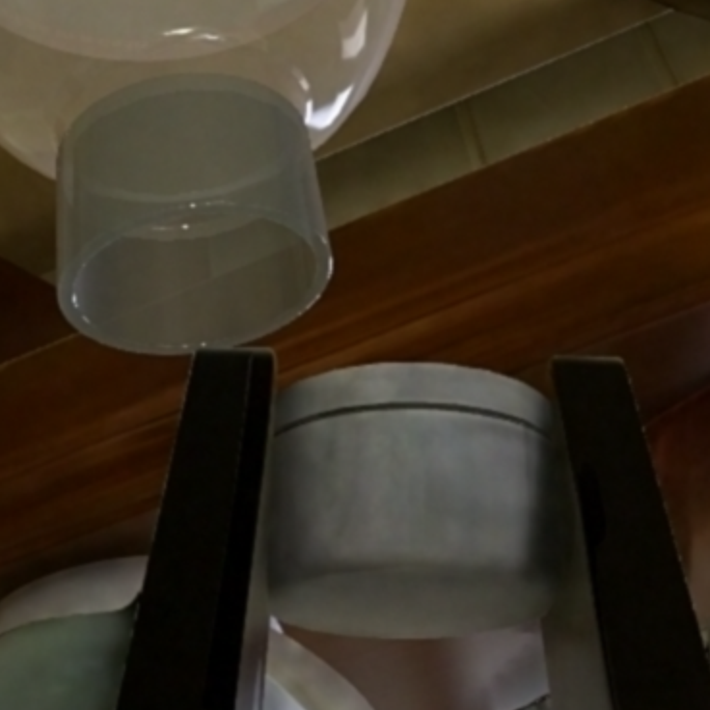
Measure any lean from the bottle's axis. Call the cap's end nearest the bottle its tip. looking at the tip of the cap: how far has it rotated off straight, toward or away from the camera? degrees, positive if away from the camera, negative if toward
-4°
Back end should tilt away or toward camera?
toward
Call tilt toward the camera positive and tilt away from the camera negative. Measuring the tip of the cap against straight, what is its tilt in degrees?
+4°
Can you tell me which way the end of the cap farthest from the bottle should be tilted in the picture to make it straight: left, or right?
Right
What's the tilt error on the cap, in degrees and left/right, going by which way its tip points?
11° right
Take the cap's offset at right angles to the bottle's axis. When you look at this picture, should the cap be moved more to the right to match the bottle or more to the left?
left
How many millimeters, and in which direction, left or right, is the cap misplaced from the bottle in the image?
16.9 mm, right
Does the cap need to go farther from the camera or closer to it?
Closer to the camera, by 3.1 mm.
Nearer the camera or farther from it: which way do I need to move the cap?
Nearer the camera.
